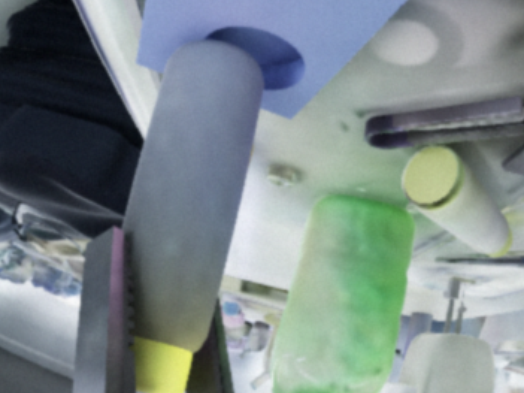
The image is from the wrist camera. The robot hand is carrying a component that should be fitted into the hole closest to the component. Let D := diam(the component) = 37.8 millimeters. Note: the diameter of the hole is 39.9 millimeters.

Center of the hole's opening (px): [252, 61]
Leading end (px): [216, 71]
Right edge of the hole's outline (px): [303, 76]
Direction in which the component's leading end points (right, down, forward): [0.21, -0.83, 0.52]
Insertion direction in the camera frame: [0.28, -0.88, 0.38]
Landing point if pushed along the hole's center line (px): [219, 61]
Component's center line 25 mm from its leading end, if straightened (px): [198, 129]
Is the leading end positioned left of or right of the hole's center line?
Left
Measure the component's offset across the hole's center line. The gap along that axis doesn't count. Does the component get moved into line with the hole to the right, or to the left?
right
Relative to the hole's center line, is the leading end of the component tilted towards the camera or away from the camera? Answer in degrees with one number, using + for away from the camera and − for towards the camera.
9
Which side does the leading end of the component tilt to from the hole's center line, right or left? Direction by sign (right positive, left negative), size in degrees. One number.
-3
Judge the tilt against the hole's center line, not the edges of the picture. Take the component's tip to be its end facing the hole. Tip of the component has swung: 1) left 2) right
1
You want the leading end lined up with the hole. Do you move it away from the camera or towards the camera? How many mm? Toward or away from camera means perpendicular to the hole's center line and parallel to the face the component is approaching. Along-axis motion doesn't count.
7 mm towards
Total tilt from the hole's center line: 10°
